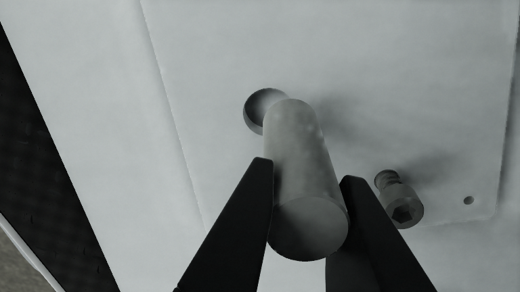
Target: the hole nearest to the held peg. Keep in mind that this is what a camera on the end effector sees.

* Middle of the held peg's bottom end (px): [290, 123]
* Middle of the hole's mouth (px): [269, 113]
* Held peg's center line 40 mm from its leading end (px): [302, 201]
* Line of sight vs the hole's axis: 23 deg
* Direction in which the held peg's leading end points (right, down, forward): [0.00, -0.45, 0.89]
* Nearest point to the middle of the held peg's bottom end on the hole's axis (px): [269, 132]
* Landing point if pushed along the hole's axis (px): [288, 105]
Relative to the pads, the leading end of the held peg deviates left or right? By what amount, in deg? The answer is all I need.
0 deg
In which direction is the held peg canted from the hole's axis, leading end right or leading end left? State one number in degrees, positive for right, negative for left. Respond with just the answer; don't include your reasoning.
-1
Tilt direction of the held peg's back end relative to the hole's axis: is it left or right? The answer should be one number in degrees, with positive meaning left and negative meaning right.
-1
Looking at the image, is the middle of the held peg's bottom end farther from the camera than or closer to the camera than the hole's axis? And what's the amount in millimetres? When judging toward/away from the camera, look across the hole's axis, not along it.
Closer, 2.4 mm
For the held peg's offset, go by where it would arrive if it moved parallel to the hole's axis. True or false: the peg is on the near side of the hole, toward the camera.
True
